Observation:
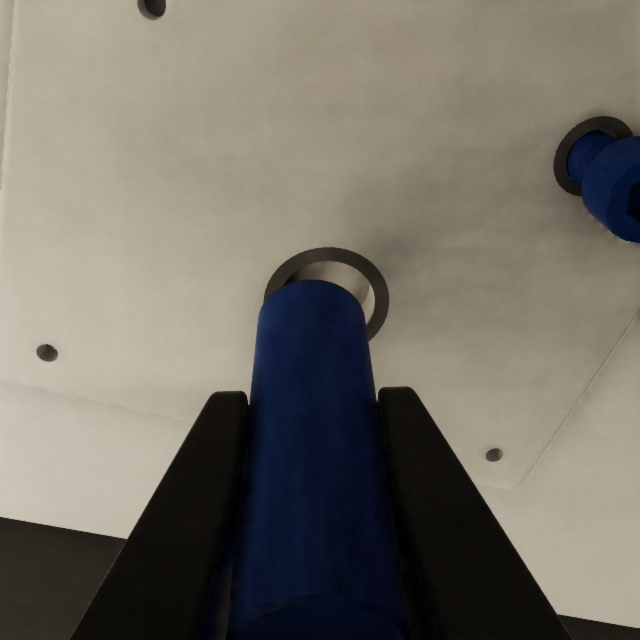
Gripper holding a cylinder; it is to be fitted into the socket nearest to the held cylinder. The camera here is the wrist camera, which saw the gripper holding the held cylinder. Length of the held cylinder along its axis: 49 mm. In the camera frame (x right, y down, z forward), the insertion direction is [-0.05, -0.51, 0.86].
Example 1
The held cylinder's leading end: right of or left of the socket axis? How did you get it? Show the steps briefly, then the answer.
Leading end at (311, 323), socket at (326, 305)
Gap along the axis ≈ 13.4 mm
Pushed straight in, it lands at (308, 283)
Its miss has a component of 15.6 px left
Scale that way ≈ 5.74 px/mm
Offset = 15.6 / 5.74 = 2.7 mm
Answer: left
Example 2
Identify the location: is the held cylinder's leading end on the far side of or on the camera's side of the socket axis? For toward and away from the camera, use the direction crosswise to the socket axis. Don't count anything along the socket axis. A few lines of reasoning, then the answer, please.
Leading end at (311, 323), socket at (326, 305)
Gap along the axis ≈ 13.4 mm
Pushed straight in, it lands at (308, 283)
Its miss has a component of 23.6 px towards the camera
Scale that way ≈ 5.05 px/mm
Offset = 23.6 / 5.05 = 4.7 mm
Answer: camera's side
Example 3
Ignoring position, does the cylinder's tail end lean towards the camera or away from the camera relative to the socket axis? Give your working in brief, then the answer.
Leading end at (311, 323)
30 mm back along its center line: (314, 478)
If it were straight, that would be at (320, 462)
The difference has a component of 16.5 px away from the camera
At about 6.5 px/mm, that's 16.5 / 6.5 = 2.5 mm
Its tail end leans asin(2.5 / 30) = 5° that way, so its leading end points towards the camera
Answer: away
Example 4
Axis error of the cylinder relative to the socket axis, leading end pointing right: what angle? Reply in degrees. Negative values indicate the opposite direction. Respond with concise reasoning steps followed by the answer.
Leading end at (311, 323)
30 mm back along its center line: (314, 478)
If it were straight, that would be at (320, 462)
The difference has a component of 7.6 px left
At about 8.89 px/mm, that's 7.6 / 8.89 = 0.9 mm
Its tail end leans asin(0.9 / 30) = 2° that way, so its leading end points right
Answer: 2
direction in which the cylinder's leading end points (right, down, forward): [-0.02, -0.59, 0.81]
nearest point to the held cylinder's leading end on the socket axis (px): (331, 346)
